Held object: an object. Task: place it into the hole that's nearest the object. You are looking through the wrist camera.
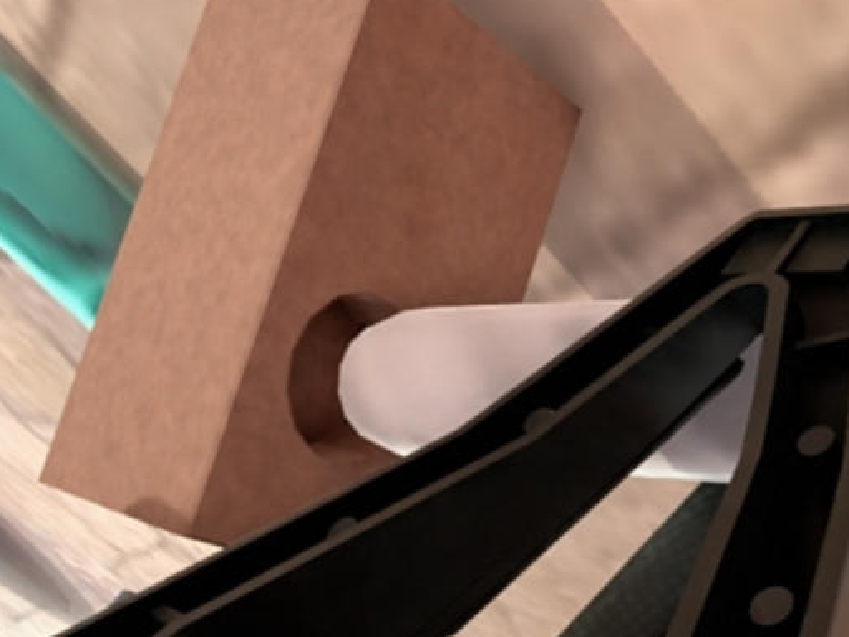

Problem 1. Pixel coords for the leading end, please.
(381, 383)
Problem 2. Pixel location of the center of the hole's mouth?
(355, 378)
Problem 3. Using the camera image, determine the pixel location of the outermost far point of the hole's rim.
(416, 390)
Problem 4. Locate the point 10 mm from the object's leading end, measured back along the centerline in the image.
(441, 384)
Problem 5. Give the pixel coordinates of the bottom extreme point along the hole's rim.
(338, 463)
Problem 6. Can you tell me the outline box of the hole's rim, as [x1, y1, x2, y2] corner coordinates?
[287, 291, 417, 463]
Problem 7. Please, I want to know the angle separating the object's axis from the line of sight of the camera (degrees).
43.3°
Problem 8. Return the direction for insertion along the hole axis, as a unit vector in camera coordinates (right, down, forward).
[-0.73, -0.16, 0.67]
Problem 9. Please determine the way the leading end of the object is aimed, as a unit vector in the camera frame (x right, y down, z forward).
[-0.75, -0.03, 0.66]
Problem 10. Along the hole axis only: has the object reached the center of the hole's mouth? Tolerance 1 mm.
no
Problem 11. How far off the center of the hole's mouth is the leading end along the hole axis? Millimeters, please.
5.4 mm
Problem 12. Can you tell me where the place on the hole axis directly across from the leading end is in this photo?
(385, 384)
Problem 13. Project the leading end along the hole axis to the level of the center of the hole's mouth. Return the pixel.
(352, 377)
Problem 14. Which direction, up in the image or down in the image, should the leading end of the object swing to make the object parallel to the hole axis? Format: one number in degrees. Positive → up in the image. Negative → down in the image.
7.4
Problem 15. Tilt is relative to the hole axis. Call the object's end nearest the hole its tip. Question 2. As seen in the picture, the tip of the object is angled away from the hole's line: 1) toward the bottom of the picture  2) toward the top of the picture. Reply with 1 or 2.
1
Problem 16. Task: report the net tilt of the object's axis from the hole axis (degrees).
7.4°
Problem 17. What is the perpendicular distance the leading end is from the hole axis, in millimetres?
0.5 mm
